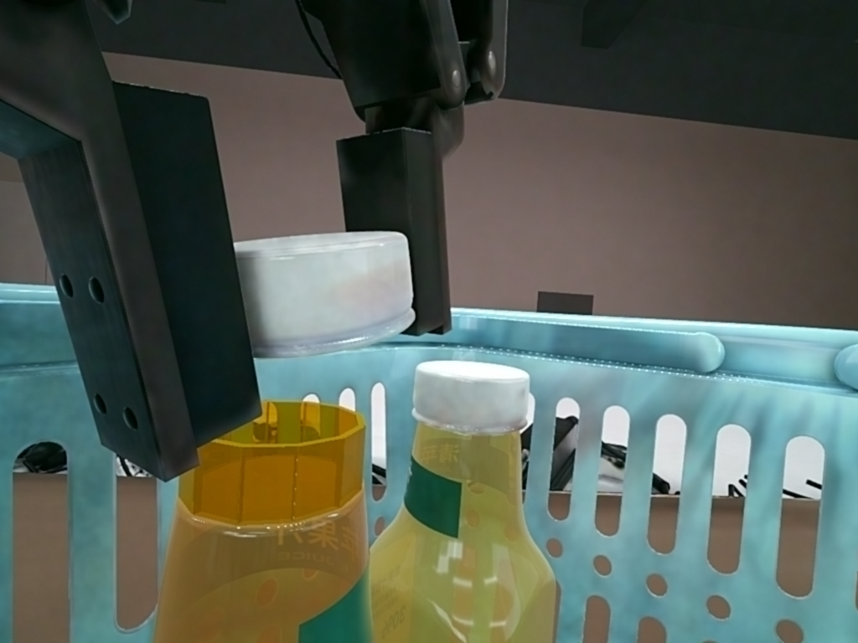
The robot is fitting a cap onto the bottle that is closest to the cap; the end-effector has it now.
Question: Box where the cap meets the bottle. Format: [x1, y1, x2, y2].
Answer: [150, 170, 610, 630]
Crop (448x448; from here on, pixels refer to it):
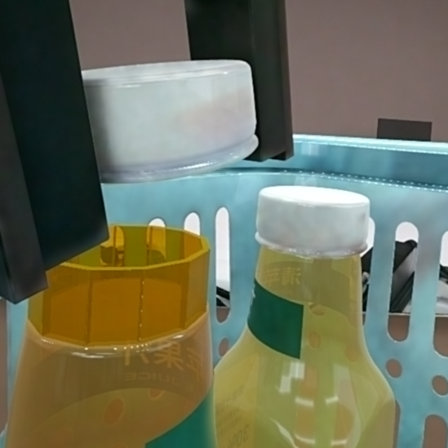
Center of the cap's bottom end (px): (163,151)
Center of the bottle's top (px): (127,243)
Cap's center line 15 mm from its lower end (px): (153,78)
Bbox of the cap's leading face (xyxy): [59, 130, 258, 185]
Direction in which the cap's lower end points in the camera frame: [0.06, 0.96, 0.26]
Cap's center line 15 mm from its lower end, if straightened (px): (168,78)
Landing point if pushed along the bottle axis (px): (158,240)
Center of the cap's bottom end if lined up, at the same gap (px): (132,150)

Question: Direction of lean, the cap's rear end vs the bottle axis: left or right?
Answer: Left

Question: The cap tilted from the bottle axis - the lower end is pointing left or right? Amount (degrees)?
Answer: Right, 11°

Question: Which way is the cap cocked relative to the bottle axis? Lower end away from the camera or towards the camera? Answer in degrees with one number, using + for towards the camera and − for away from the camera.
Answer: -11

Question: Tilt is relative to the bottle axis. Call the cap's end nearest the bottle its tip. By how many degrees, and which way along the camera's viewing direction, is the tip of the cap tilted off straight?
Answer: 11° away from the camera

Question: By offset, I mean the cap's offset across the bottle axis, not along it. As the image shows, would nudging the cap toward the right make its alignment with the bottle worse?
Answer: Yes
